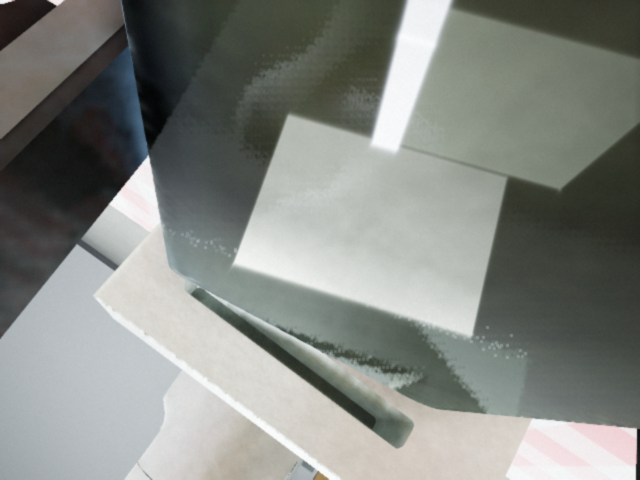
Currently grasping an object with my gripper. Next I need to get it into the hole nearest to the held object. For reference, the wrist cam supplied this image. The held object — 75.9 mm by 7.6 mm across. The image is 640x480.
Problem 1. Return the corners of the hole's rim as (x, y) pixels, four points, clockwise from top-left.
(200, 261), (416, 423), (400, 451), (179, 286)
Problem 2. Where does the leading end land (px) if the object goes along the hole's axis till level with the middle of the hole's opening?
(295, 337)
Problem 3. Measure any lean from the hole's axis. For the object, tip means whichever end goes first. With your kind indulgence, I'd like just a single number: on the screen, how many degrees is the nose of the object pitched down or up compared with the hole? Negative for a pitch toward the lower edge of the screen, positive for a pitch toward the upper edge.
+2°
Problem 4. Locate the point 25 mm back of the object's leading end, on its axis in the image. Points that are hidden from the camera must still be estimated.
(333, 317)
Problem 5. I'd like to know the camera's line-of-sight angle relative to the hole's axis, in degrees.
12°
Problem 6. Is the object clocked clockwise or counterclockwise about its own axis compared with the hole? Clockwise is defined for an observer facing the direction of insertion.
counterclockwise
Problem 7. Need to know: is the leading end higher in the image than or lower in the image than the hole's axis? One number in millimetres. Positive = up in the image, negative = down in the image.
5.3
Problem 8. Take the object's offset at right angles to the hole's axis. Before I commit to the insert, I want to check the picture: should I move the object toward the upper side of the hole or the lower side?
Move it toward the lower side in the picture.
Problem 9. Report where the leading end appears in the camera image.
(308, 329)
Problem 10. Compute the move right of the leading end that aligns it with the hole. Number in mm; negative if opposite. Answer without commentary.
1.4
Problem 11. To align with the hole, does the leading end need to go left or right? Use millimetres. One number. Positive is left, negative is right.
-1.4
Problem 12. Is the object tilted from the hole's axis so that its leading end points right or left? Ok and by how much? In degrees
right, 1°
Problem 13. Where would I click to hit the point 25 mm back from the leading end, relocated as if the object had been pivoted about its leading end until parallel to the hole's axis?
(334, 314)
